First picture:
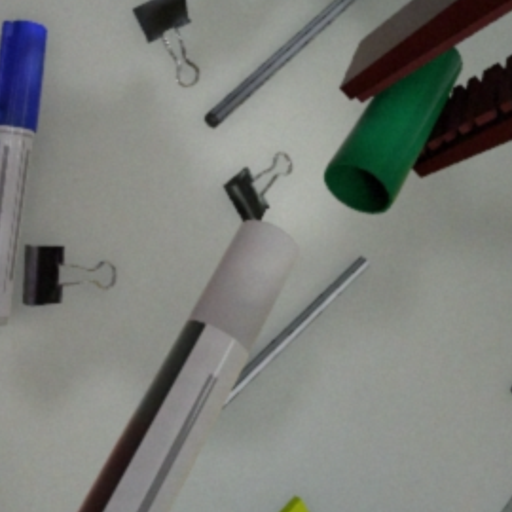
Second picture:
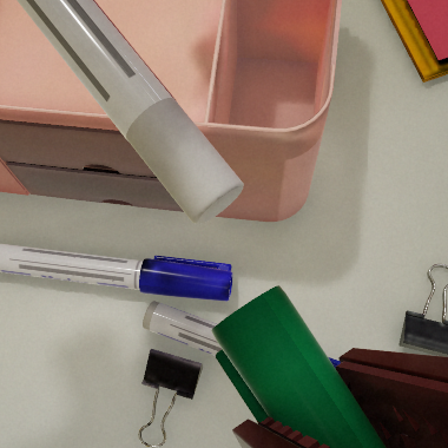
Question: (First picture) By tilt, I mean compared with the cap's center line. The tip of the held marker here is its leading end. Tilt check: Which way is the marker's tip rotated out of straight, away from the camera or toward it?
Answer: The tip is rotated 2° toward the camera.

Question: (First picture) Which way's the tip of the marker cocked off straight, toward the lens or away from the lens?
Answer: Toward

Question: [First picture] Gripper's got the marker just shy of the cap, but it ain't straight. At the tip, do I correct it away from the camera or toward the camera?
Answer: Away

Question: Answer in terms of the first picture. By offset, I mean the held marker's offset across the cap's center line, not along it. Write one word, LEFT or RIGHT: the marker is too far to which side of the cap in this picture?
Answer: LEFT

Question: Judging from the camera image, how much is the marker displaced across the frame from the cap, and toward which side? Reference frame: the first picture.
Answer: 9.8 mm toward the left

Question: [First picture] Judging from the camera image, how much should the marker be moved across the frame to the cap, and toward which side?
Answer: 9.8 mm toward the right

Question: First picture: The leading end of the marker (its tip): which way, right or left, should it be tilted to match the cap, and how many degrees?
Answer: Right, 4°
